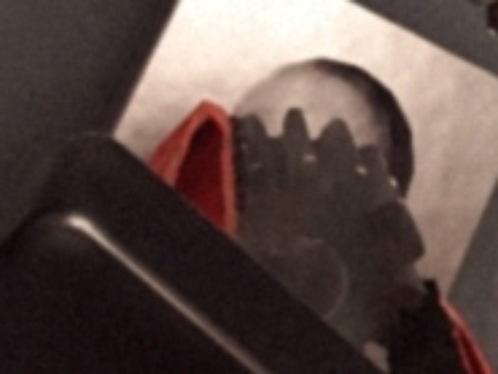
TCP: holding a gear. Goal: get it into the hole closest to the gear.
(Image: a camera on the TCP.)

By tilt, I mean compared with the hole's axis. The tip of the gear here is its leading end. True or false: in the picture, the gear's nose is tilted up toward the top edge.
True

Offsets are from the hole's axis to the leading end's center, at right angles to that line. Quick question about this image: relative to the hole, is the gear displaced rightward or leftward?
It's displaced leftward.

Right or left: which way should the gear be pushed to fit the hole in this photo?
It should be pushed to the right.

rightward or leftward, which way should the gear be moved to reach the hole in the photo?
rightward

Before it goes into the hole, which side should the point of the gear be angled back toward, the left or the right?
It should be angled back toward the left.

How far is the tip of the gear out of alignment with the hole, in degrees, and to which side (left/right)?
9 degrees, right

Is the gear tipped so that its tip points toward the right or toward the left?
Its tip points toward the right.

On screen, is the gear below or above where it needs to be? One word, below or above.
below
